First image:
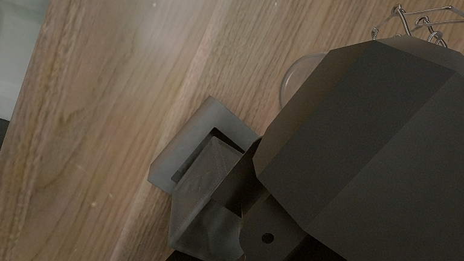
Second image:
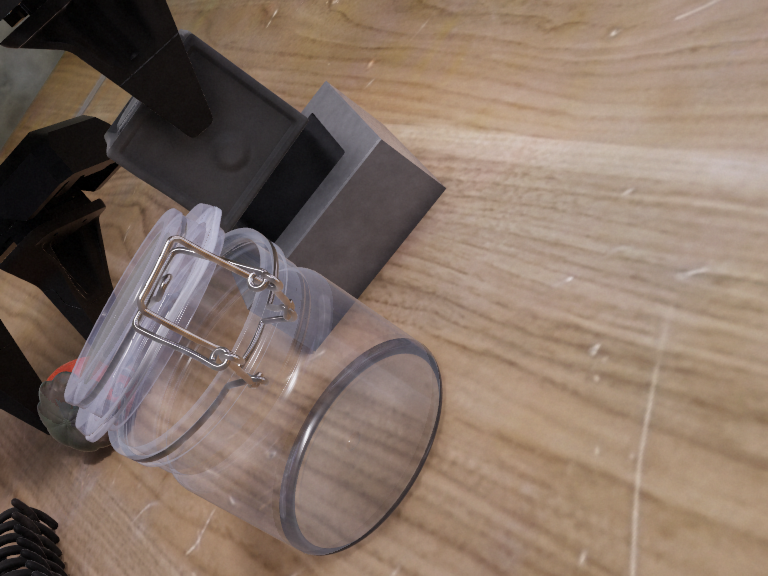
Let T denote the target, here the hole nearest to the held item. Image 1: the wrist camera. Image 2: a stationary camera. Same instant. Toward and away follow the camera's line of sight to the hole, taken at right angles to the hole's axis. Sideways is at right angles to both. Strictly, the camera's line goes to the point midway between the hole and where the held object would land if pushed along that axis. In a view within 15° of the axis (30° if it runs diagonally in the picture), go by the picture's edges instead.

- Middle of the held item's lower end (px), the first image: [221, 179]
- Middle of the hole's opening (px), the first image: [217, 171]
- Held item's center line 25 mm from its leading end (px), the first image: [226, 198]
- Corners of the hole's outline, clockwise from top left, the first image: [214, 126], [261, 164], [220, 212], [169, 179]
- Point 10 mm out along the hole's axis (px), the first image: [220, 176]
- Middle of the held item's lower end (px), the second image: [258, 168]
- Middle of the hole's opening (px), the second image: [285, 185]
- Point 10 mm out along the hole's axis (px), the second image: [266, 172]
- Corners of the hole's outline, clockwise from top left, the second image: [312, 112], [345, 152], [256, 265], [232, 215]
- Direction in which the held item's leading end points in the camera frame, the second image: [0.78, 0.54, 0.33]
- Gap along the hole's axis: 13.4 mm
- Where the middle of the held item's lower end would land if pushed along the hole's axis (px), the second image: [284, 186]
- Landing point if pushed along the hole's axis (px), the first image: [217, 172]
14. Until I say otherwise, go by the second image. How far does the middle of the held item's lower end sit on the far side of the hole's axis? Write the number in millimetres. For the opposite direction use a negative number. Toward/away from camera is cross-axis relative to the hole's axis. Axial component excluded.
0.6
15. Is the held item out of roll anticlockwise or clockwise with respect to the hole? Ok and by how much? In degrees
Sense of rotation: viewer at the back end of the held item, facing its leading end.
Anticlockwise, 6.1°
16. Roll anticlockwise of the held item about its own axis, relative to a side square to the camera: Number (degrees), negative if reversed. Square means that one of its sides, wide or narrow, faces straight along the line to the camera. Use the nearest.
-2.4
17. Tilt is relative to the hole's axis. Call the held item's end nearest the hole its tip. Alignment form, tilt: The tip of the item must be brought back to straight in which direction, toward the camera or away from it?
The tip must be brought back 8.3° away from the camera.
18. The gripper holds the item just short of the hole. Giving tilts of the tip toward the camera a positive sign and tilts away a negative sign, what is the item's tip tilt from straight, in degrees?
+8.3°
